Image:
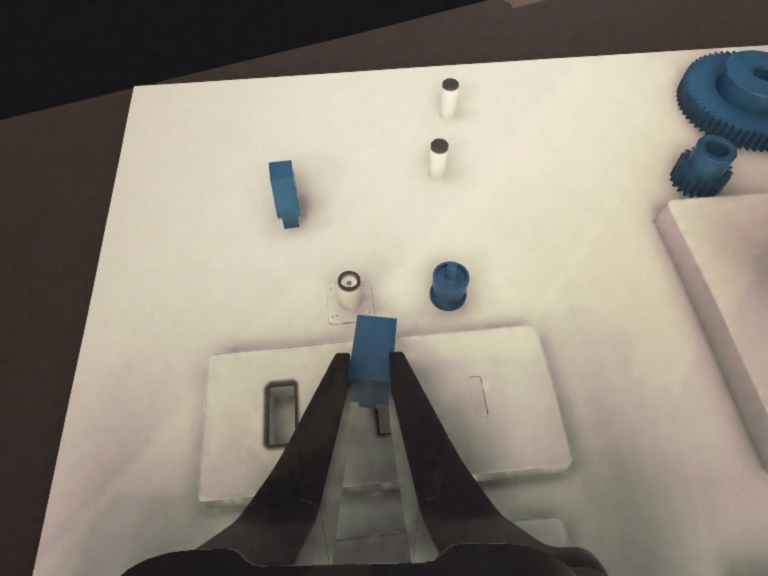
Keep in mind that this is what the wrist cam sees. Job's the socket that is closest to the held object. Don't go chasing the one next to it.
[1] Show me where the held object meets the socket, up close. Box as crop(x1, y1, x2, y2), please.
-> crop(280, 340, 430, 490)
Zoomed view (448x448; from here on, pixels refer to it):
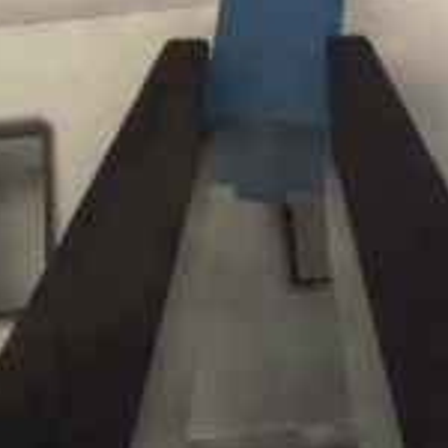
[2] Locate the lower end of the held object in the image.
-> (279, 132)
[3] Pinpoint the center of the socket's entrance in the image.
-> (340, 187)
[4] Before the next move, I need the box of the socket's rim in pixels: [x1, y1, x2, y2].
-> [283, 104, 399, 276]
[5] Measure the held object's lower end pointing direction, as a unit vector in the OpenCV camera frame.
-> [-0.01, 0.55, 0.83]
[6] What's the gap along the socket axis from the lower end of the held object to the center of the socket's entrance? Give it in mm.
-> 4.3 mm
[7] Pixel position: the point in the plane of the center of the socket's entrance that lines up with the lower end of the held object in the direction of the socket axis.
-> (280, 147)
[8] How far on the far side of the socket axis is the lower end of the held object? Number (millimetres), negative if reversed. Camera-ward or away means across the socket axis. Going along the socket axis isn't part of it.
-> 4.7
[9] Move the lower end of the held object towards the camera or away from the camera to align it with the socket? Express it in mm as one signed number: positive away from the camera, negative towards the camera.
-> -4.7
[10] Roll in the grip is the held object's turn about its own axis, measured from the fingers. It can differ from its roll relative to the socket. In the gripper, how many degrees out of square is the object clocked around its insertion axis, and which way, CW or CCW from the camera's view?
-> 7° CW
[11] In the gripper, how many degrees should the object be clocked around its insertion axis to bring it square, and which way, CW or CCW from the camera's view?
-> 7° CCW
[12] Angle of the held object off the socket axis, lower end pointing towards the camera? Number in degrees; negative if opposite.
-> 1
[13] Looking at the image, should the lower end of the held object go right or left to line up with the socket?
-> Right
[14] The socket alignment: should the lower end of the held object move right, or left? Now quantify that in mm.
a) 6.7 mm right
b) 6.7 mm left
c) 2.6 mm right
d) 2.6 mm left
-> a
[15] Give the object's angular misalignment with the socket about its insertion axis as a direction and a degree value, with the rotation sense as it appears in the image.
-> clockwise 12 deg
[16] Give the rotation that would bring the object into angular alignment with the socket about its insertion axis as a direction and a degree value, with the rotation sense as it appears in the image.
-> anticlockwise 12 deg
